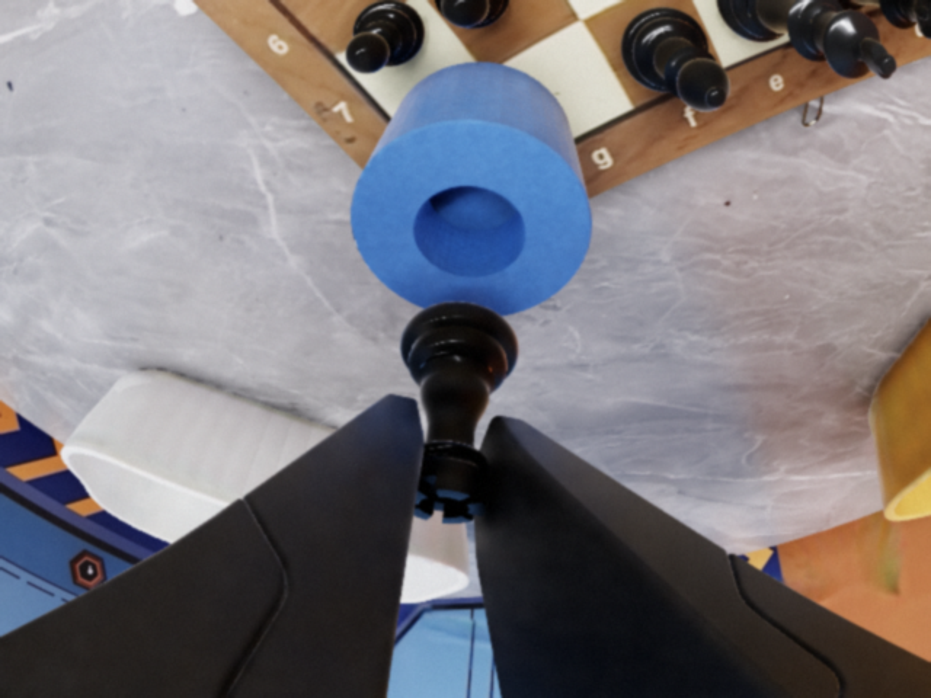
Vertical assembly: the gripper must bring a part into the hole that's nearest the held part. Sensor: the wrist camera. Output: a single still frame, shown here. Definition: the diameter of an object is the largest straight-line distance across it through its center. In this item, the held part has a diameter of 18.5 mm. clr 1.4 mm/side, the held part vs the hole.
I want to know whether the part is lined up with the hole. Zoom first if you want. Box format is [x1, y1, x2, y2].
[250, 20, 750, 520]
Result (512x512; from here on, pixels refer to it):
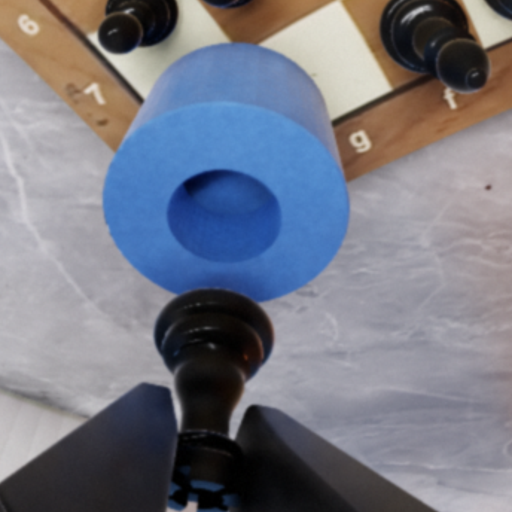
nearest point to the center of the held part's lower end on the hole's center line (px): [211, 314]
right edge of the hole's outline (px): [281, 226]
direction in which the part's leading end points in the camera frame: [0.07, -0.73, 0.68]
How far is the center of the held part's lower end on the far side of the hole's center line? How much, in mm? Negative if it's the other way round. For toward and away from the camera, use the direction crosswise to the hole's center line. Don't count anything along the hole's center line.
3.3
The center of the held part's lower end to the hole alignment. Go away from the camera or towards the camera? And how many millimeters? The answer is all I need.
towards, 3.3 mm
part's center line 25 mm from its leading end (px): [199, 475]
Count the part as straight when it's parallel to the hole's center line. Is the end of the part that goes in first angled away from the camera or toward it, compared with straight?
away
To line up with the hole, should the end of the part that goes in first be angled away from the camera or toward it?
toward
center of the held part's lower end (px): [214, 329]
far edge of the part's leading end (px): [209, 366]
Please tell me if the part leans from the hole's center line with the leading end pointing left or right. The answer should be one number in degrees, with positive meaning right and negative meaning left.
-1
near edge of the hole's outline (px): [230, 169]
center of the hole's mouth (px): [224, 219]
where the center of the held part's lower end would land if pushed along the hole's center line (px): [226, 233]
